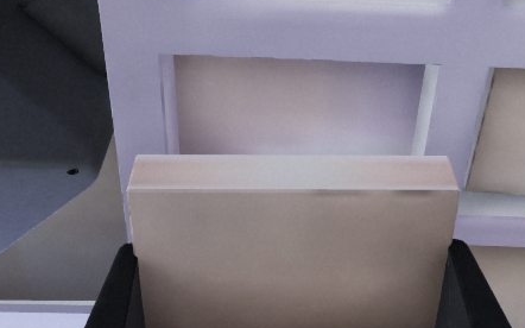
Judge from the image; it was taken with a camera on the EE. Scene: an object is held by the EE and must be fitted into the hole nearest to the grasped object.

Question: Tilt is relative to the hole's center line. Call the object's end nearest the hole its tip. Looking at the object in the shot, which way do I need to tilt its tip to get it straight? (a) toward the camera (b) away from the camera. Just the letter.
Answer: a
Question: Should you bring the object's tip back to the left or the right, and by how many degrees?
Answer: The right, 2°
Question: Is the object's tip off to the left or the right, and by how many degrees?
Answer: The left, 2°
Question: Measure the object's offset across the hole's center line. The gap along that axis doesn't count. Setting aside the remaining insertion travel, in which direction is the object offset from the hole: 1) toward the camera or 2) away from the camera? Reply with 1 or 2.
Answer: 1
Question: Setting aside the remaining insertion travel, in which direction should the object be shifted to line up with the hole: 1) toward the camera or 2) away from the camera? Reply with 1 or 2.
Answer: 2
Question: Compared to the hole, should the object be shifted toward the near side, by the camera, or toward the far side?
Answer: Toward the far side, 2.4 mm.
